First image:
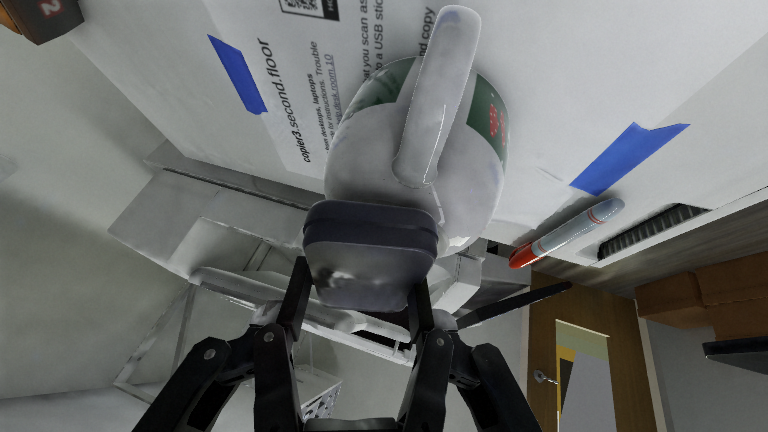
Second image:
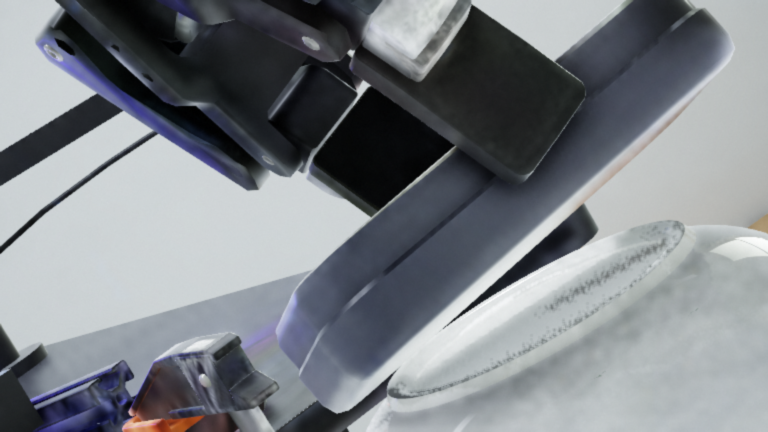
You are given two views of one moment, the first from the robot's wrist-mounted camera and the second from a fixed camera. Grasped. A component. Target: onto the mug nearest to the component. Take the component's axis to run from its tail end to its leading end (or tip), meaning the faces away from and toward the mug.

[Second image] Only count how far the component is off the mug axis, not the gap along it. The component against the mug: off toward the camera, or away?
toward the camera

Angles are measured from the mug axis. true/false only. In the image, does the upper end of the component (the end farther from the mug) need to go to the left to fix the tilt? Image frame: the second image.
false

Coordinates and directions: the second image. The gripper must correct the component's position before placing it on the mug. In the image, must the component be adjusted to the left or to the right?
To the left

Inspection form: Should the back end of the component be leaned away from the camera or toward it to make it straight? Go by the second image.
The back end should be leaned 12° toward the camera.
